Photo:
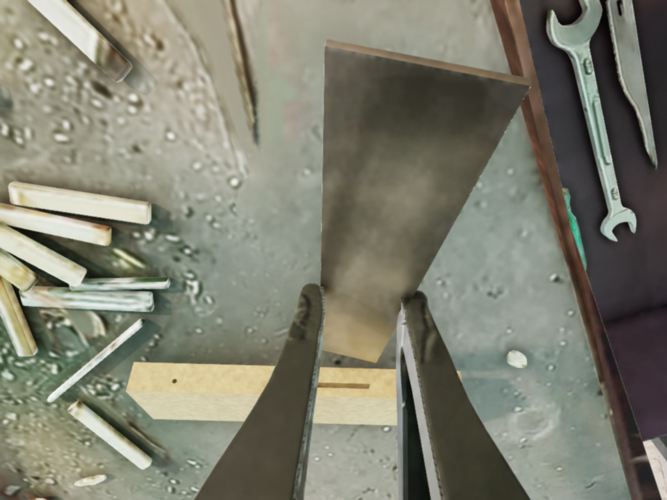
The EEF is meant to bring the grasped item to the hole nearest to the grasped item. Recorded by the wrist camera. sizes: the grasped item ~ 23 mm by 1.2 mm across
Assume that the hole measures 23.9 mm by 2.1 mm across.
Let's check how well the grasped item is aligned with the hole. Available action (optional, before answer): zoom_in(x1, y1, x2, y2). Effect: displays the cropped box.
zoom_in(230, 170, 500, 440)
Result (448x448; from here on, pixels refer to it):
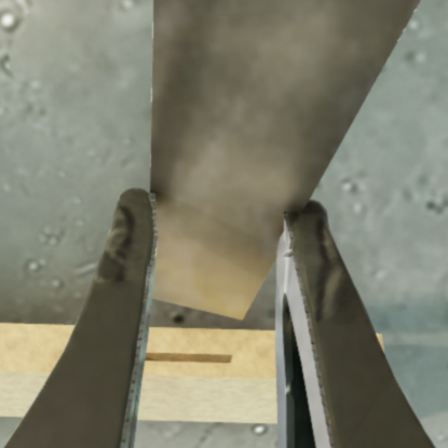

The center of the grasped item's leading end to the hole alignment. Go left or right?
Left

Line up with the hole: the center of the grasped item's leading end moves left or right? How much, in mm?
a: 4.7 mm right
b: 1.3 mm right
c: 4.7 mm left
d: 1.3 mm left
d

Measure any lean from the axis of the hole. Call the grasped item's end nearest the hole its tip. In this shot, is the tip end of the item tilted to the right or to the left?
It's tilted to the left.

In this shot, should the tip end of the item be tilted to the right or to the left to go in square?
It should be tilted to the right.

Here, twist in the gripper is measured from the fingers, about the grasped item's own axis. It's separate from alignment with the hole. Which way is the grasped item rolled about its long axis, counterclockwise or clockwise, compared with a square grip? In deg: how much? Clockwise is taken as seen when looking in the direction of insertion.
Clockwise, 9.5°

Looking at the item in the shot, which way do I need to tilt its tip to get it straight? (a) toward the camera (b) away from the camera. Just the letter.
a

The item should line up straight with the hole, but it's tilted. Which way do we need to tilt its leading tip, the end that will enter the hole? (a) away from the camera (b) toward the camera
b

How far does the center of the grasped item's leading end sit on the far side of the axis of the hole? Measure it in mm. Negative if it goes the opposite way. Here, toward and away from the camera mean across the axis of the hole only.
+9.5

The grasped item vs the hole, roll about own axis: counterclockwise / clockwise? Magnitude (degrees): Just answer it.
Clockwise, 11.7°

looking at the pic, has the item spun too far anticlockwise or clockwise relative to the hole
clockwise
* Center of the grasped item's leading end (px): (195, 306)
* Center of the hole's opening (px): (183, 357)
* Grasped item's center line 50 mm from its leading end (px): (211, 247)
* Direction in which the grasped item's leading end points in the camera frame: [-0.03, 0.41, 0.91]
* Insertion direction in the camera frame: [-0.03, 0.57, 0.82]
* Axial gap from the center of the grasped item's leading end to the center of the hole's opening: 9.3 mm
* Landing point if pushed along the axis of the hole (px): (193, 321)
